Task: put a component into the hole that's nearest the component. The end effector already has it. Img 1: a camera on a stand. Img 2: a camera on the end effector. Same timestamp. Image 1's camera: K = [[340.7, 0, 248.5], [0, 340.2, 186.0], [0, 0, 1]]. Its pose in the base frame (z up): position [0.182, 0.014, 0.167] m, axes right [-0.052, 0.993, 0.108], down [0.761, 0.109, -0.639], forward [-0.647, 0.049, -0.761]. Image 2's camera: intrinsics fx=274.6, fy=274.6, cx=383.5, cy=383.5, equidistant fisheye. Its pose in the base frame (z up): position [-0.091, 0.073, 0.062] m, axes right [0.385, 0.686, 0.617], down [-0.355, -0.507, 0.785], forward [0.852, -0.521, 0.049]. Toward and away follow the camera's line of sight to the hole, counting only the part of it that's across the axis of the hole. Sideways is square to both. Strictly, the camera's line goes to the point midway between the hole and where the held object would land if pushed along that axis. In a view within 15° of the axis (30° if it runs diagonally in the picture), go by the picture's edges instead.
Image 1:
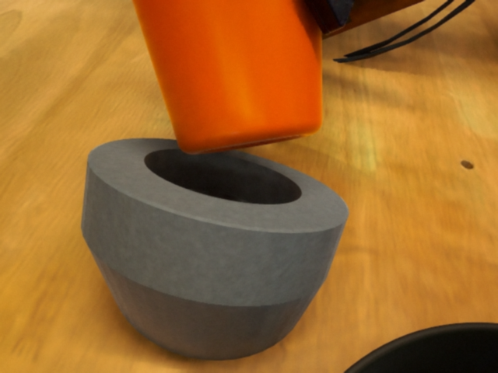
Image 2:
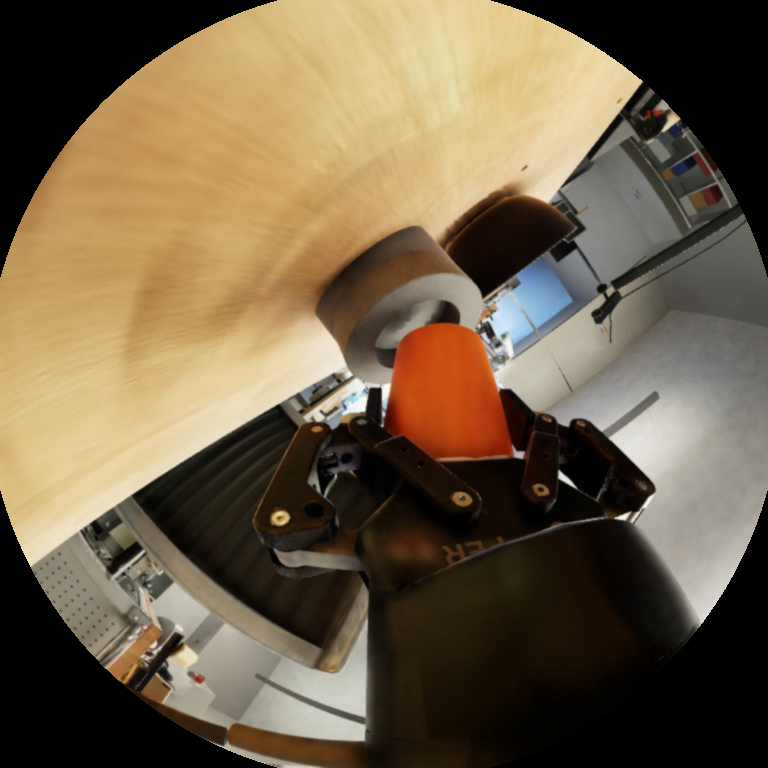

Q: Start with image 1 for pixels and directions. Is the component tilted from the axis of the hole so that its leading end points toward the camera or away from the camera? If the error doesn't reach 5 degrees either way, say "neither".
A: toward
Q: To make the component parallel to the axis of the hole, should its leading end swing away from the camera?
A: yes
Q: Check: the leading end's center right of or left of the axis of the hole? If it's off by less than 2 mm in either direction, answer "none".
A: right
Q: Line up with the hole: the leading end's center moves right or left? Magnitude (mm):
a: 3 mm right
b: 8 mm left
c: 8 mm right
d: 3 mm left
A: b
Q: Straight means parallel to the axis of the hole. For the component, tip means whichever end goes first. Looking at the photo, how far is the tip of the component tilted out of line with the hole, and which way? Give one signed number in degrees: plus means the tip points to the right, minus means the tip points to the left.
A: 23°
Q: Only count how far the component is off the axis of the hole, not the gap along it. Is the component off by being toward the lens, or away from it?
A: Toward the lens, 3 mm.
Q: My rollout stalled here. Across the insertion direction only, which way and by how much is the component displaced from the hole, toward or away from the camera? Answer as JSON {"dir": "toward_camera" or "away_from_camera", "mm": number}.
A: {"dir": "toward_camera", "mm": 3}
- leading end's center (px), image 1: (251, 144)
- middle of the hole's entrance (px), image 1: (225, 172)
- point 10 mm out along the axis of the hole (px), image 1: (230, 149)
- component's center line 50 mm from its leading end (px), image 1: (231, 17)
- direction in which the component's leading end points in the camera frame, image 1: [0.16, 0.98, 0.08]
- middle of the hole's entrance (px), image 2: (419, 337)
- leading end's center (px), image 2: (440, 346)
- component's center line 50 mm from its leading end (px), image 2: (444, 420)
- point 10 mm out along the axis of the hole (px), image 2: (426, 348)
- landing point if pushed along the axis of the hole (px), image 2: (429, 331)
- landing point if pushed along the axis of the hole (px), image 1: (243, 178)
